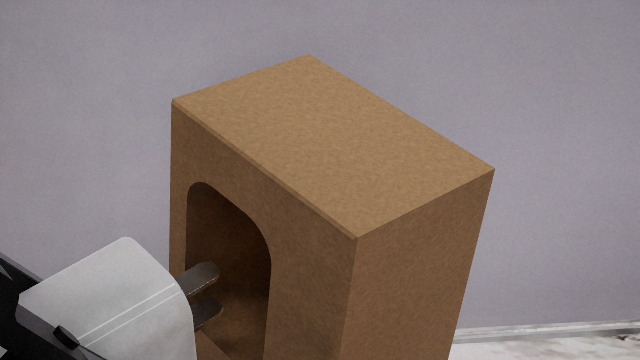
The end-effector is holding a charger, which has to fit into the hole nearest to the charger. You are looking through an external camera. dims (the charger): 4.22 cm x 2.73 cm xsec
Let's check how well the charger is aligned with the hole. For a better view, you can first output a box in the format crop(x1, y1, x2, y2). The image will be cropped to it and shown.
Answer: crop(50, 30, 380, 360)
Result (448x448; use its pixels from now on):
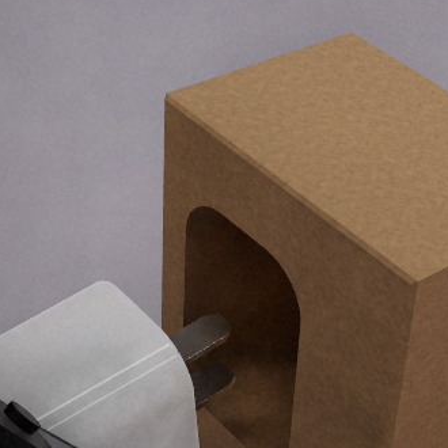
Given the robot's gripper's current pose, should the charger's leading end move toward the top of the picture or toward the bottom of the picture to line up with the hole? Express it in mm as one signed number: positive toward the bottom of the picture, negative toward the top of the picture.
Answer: -1
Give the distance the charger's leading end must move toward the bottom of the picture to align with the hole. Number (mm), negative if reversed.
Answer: -1
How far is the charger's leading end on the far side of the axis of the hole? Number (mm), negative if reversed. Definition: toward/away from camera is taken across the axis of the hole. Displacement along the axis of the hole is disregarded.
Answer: 2
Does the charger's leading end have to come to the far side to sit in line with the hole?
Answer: No
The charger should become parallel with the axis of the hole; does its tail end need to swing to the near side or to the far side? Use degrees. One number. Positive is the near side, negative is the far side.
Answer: 6
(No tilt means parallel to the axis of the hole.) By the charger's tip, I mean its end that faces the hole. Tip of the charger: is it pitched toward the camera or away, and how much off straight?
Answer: Toward, 6°
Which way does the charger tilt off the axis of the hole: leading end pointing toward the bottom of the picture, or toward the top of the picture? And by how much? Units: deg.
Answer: 5 degrees up
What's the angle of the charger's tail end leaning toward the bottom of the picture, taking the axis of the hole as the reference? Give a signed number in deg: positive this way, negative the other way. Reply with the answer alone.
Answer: 5
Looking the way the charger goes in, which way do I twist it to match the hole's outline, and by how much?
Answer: Counterclockwise, 2°
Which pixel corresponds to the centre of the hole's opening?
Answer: (237, 338)
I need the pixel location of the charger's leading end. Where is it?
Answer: (227, 346)
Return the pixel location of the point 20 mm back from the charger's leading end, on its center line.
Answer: (131, 405)
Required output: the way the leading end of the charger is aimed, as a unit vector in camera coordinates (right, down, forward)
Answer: [0.74, -0.43, 0.51]
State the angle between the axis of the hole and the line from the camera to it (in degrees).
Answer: 61
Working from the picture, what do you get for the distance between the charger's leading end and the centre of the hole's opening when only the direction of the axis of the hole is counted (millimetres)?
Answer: 1
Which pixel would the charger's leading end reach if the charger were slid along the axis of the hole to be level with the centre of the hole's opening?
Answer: (233, 343)
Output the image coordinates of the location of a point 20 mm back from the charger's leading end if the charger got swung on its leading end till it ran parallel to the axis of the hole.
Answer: (130, 394)
